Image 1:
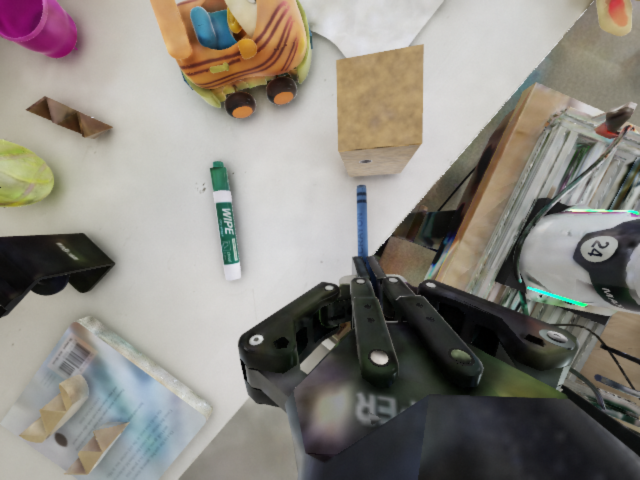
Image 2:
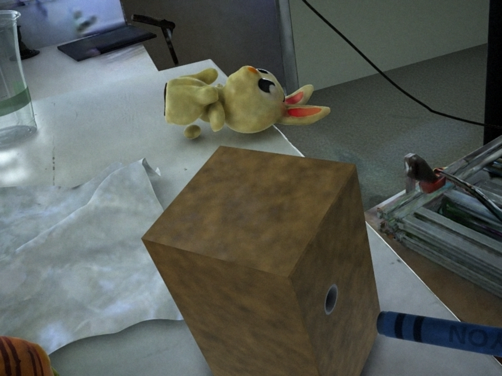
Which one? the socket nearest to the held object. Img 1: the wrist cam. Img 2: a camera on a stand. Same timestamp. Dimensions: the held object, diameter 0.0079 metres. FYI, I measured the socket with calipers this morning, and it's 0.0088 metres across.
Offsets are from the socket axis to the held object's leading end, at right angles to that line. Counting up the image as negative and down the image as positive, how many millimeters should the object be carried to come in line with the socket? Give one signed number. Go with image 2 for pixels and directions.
-2.9 mm

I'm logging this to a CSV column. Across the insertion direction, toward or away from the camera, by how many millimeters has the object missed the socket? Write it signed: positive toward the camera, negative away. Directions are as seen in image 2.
1.9

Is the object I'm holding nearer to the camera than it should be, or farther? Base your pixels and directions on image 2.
It's nearer than it should be.

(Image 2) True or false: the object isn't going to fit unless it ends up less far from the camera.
False

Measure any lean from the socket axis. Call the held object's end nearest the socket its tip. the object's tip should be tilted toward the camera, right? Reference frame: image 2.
yes

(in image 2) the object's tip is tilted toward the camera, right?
no

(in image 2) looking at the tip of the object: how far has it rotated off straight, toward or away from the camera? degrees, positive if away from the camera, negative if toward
+8°

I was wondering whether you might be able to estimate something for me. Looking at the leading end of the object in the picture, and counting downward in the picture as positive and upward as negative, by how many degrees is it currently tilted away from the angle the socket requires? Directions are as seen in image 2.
+6°

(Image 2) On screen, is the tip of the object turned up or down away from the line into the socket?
down

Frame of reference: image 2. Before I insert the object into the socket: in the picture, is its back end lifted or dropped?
Lifted
